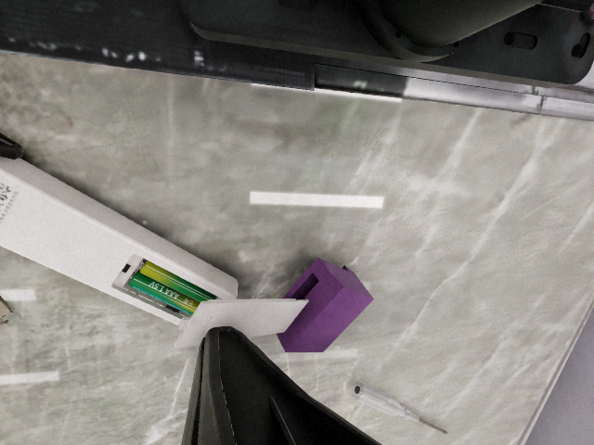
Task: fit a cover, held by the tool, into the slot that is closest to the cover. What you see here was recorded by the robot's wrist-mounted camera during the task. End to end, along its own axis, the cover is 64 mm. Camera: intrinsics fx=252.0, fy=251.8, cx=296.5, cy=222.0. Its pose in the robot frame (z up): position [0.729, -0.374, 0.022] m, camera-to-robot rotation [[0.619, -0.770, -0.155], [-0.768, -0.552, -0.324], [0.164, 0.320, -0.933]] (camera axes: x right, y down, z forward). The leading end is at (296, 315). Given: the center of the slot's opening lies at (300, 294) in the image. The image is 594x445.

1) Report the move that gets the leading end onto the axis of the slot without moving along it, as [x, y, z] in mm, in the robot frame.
[7.2, 3.9, -8.1]
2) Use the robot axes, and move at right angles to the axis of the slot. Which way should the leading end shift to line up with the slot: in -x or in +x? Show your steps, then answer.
Move down in the image ≈ -11.2 mm, along [-0.79, -0.26, 0.55]
Move away from the camera ≈ 2.8 mm, along [-0.61, 0.34, -0.71]
x: -11.2 × -0.79 + 2.8 × -0.61 = 7.1 mm
So: +x
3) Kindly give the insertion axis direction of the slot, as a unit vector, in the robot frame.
[0.00, -0.90, -0.43]
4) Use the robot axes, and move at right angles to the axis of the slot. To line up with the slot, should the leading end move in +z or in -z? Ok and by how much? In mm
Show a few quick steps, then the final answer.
Move down in the image ≈ -11.2 mm, along [-0.79, -0.26, 0.55]
Move away from the camera ≈ 2.8 mm, along [-0.61, 0.34, -0.71]
z: -11.2 × 0.55 + 2.8 × -0.71 = -8.1 mm
So: 8.1 mm -z
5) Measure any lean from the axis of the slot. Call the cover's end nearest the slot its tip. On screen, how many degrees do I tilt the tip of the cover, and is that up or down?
9°, down
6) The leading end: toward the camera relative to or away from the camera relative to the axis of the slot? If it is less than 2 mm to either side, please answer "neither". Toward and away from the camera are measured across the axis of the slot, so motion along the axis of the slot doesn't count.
toward
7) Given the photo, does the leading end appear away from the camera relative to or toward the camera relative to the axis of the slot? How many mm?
2.8 mm toward
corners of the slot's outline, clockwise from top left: (312, 272), (319, 281), (287, 316), (282, 307)
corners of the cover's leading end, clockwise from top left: (308, 299), (309, 301), (286, 331), (284, 329)
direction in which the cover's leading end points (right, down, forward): [0.65, 0.21, 0.73]
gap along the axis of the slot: 2.7 mm
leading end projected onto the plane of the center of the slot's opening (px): (299, 316)
